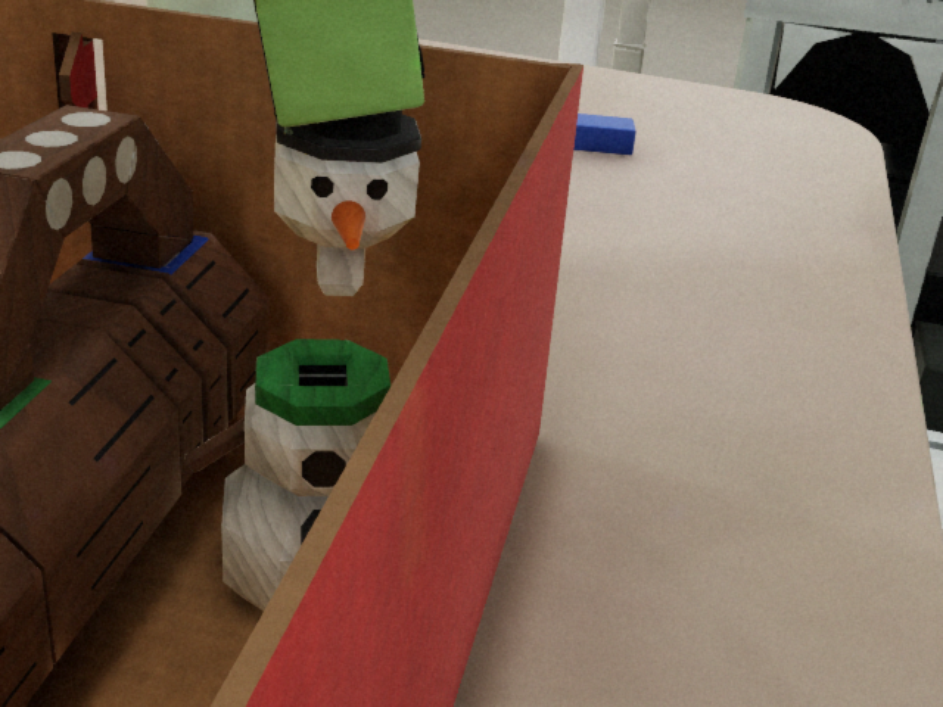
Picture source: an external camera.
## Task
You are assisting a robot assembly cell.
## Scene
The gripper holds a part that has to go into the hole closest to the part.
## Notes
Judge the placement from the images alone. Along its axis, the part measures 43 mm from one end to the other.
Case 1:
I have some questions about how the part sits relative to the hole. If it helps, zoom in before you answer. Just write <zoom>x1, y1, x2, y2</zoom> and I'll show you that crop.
<zoom>160, 110, 490, 440</zoom>
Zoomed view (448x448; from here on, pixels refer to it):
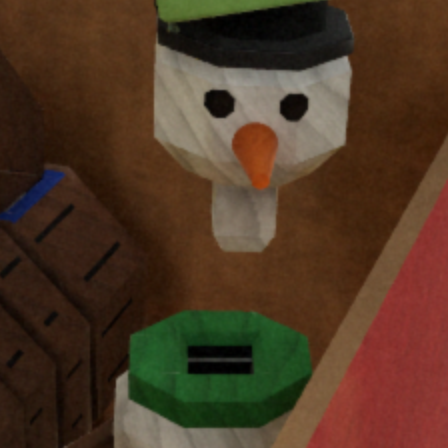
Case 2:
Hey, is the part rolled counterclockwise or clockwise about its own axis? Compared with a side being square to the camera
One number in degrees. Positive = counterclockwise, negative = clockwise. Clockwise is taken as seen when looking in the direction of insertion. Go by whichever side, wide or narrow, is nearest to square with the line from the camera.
4
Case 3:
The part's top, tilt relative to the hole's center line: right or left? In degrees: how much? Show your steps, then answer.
Leading end at (241, 243)
30 mm back along its center line: (254, 28)
If it were straight, that would be at (247, 28)
The difference has a component of 6.6 px right
At about 8.04 px/mm, that's 6.6 / 8.04 = 0.8 mm
Its top leans asin(0.8 / 30) = 2° that way, so its leading end points left
Final answer: 2 degrees right
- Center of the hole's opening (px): (220, 353)
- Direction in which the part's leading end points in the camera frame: [-0.11, 0.87, 0.48]
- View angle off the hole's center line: 60 degrees
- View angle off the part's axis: 64 degrees
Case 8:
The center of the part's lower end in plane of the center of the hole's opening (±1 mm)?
No
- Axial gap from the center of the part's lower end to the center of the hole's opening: 16.8 mm
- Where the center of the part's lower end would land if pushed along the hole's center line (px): (238, 352)
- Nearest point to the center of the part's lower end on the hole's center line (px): (222, 244)
